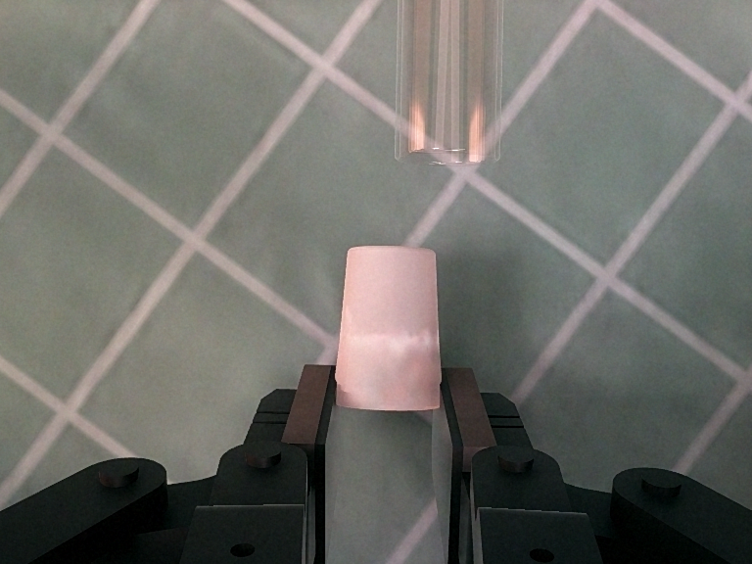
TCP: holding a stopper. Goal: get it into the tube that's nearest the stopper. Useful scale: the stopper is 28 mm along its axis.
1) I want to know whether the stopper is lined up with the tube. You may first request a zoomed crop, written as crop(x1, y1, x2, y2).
crop(180, 40, 540, 400)
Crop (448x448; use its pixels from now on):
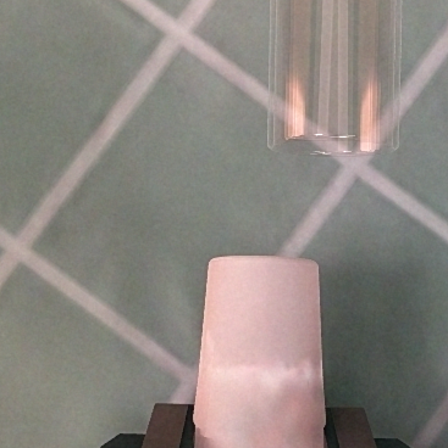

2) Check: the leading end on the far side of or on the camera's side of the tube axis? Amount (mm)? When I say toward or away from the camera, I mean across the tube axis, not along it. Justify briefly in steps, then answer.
Leading end at [263, 260], tube at [332, 148]
Gap along the axis ≈ 17.3 mm
Pushed straight in, it lands at [266, 141]
Its miss has a component of 6.5 px towards the camera
Scale that way ≈ 0.9 px/mm
Offset = 6.5 / 0.9 = 7.2 mm
Final answer: 7.2 mm to the camera's side

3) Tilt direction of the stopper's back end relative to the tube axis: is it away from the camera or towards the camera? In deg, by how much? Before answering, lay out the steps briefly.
If it were straight, the stopper would be seen about 89° from end-on
It's seen about 85° from end-on
Its back end leans 89 - 85 = 4° towards the camera, so its leading end points away from the camera
Final answer: 4° towards

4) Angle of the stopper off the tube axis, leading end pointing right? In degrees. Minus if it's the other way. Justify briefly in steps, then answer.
Leading end at [263, 260]
20 mm back along its center line: [260, 398]
If it were straight, that would be at [260, 397]
The difference has a component of 0.5 px left
At about 6.9 px/mm, that's 0.5 / 6.9 = 0.1 mm
Its back end leans asin(0.1 / 20) = 0° that way
Final answer: 0

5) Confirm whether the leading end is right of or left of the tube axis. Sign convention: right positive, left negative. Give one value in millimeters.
-9.8

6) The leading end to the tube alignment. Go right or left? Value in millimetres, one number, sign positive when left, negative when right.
-9.8

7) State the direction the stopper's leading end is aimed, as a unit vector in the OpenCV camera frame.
[0.03, -1.00, 0.05]
